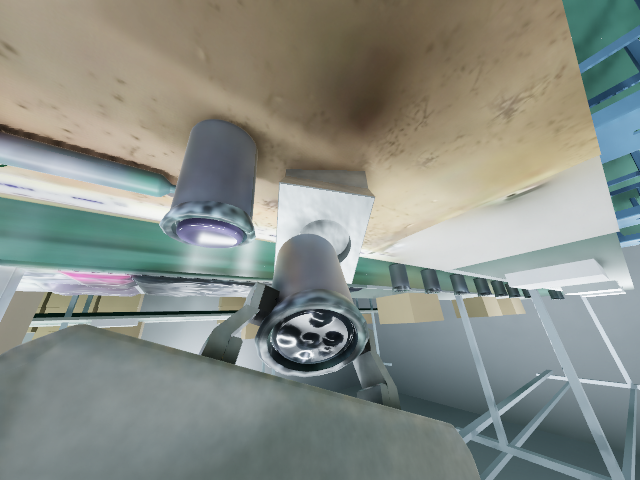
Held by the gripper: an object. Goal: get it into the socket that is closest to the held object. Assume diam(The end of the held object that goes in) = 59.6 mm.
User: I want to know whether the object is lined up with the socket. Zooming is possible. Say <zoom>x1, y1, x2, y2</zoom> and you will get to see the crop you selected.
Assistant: <zoom>190, 170, 400, 380</zoom>
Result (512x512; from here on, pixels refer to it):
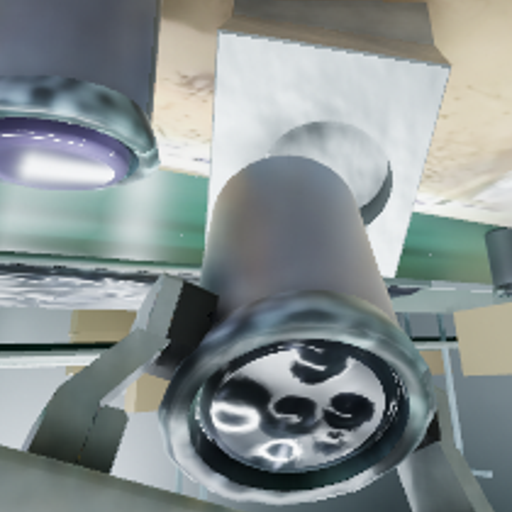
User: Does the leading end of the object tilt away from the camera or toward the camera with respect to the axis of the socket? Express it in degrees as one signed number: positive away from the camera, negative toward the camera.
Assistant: +1
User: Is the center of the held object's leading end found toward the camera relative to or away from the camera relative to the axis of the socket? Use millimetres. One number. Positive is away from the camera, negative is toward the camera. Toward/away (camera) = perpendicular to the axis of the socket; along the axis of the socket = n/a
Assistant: +5
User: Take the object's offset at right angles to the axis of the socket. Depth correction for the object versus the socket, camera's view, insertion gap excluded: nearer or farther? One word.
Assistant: nearer
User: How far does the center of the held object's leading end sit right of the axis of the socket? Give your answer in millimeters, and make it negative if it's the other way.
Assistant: -16
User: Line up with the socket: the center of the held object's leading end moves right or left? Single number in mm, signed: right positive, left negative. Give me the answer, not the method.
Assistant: +16
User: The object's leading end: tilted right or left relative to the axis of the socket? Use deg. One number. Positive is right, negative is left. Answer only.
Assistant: -7
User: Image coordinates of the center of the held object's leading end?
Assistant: (285, 217)
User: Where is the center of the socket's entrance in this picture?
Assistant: (326, 182)
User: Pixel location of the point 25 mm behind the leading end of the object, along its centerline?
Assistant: (288, 252)
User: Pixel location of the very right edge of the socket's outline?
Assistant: (392, 188)
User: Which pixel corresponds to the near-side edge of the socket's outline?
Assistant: (333, 120)
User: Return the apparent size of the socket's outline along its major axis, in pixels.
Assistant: 132 px
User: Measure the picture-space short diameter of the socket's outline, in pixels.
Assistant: 117 px
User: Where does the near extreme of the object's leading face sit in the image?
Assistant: (289, 153)
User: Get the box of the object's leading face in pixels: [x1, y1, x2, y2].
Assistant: [214, 153, 354, 273]
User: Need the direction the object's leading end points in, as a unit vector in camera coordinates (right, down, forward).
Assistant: [-0.10, -0.43, 0.90]
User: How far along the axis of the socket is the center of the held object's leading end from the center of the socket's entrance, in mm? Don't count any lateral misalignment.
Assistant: 25 mm
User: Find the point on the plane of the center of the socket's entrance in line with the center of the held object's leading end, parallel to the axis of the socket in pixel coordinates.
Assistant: (289, 188)
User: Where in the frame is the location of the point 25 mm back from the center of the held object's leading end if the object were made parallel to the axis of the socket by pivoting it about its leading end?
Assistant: (279, 253)
